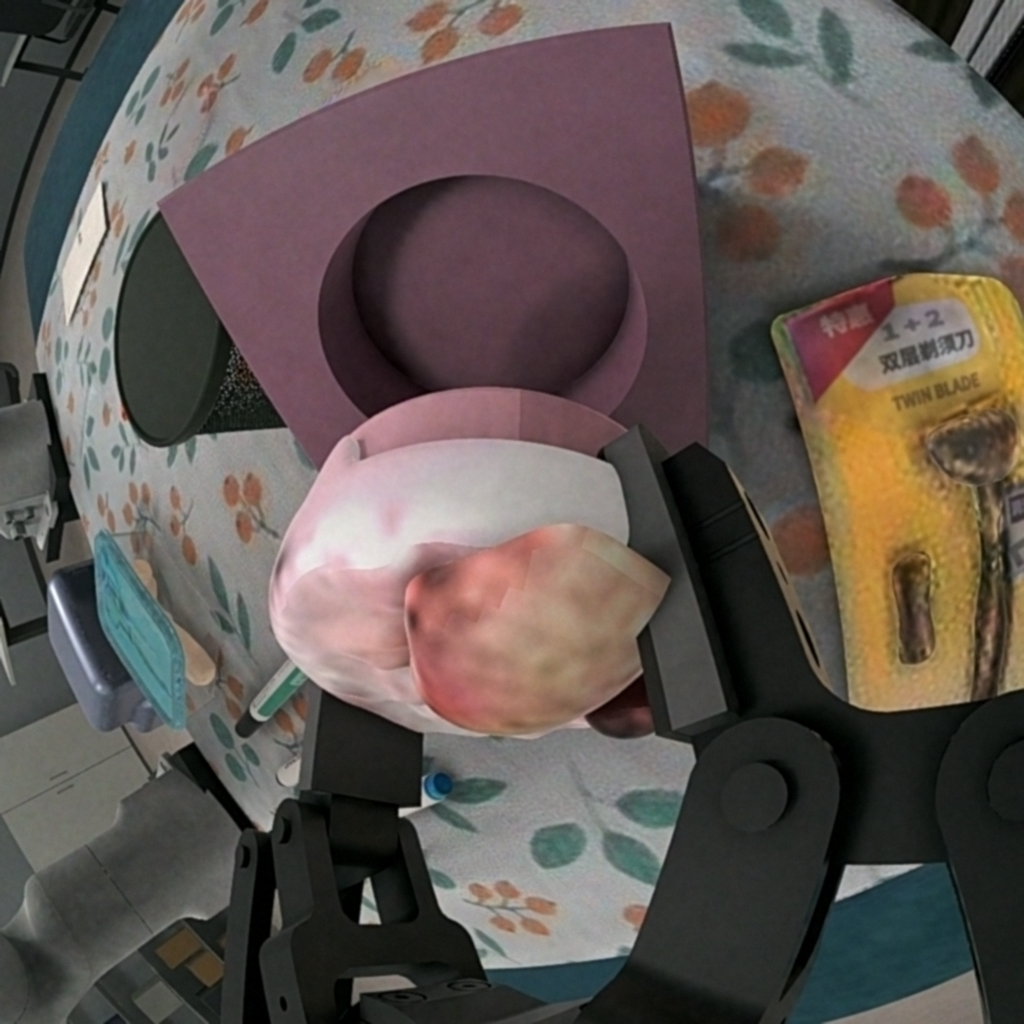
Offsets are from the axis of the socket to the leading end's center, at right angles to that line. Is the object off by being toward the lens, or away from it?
Away from the lens, 16.4 mm.
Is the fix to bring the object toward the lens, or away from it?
Toward the lens, 16.4 mm.
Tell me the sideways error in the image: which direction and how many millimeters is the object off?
Right, 7.8 mm
